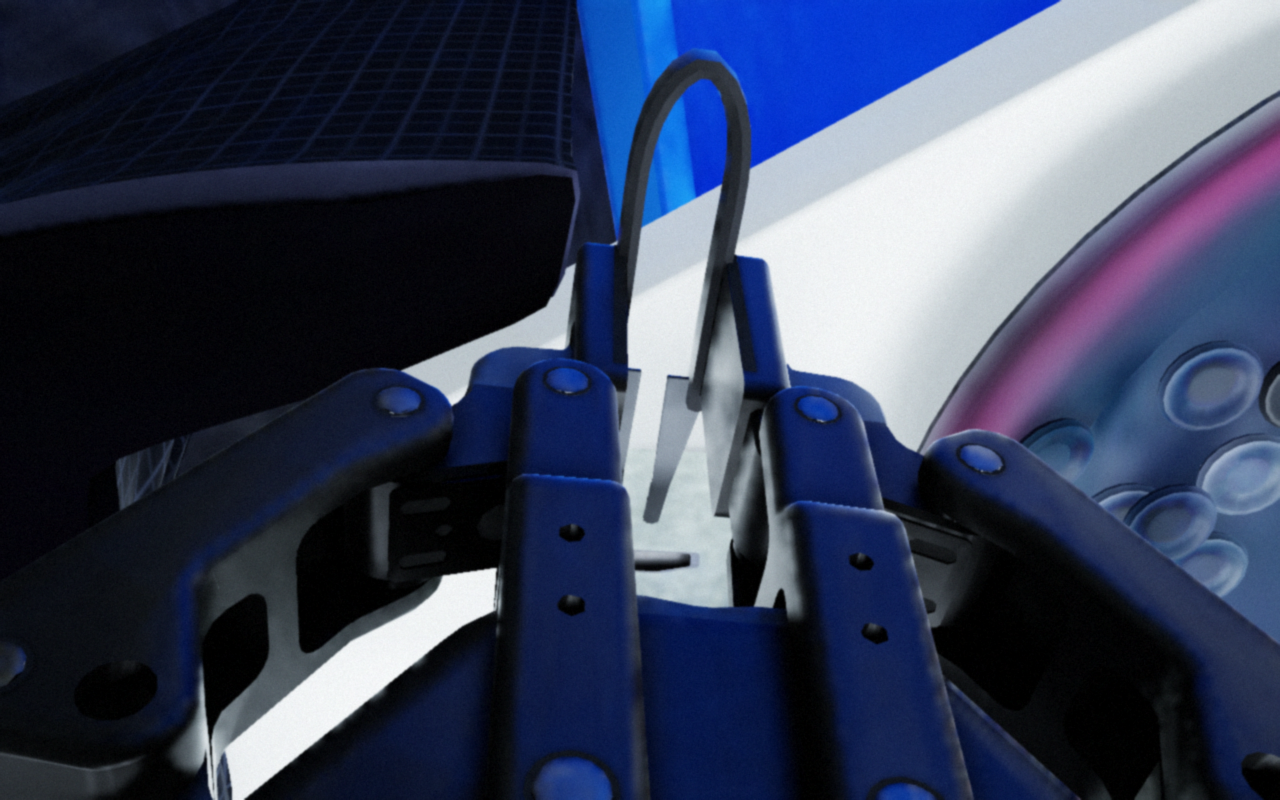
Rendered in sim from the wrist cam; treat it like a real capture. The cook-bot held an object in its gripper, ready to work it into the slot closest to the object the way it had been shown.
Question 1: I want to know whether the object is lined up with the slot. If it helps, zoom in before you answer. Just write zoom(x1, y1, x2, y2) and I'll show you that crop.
zoom(440, 240, 920, 720)
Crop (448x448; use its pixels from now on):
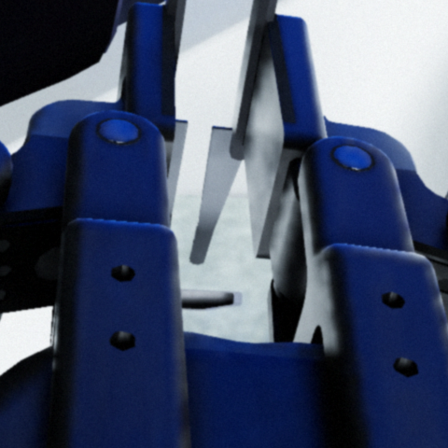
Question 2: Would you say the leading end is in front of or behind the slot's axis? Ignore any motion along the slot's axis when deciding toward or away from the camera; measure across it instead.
in front
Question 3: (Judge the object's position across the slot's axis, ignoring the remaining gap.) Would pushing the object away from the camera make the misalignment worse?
No
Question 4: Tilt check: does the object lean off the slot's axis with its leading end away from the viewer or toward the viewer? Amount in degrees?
3 degrees toward
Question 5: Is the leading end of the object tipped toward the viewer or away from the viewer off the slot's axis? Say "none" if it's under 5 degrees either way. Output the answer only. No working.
none
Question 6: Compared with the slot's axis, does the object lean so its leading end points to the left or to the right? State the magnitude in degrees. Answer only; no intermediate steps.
7 degrees left
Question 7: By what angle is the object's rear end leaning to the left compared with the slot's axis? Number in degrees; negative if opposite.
-7
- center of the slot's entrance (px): [187, 299]
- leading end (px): [177, 260]
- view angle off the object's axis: 55 degrees
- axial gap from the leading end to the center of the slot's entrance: 10.3 mm
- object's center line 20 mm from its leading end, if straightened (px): [178, 167]
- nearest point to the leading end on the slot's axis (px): [188, 255]
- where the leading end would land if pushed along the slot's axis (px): [177, 304]
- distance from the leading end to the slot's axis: 2.3 mm
